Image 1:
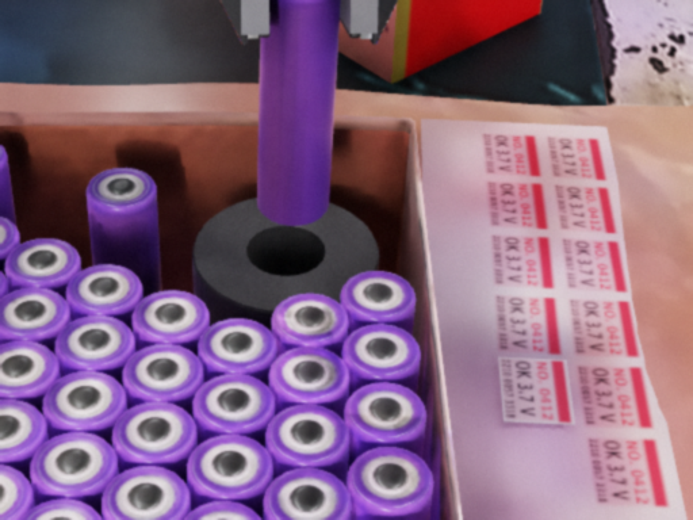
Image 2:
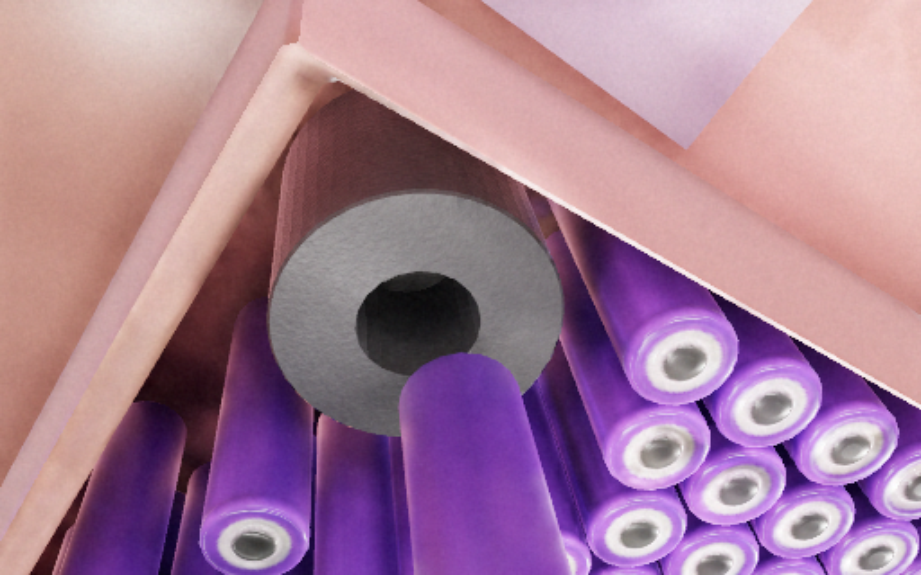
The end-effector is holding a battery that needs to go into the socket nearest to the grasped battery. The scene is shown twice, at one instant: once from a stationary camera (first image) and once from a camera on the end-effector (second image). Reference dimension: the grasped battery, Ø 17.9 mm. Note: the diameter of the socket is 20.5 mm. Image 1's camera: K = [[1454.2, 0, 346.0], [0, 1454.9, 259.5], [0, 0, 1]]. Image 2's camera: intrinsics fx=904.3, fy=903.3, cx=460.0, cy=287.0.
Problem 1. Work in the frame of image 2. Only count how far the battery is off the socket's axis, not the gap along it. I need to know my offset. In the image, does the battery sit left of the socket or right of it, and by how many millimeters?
Right of it, 4.4 mm
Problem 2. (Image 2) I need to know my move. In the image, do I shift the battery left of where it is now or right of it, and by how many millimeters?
Left of it, 4.4 mm
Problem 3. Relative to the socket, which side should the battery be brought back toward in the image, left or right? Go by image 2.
Left
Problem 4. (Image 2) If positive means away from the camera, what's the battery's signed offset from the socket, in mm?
+1.8 mm
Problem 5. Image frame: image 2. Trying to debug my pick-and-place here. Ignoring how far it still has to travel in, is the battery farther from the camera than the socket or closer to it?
Farther
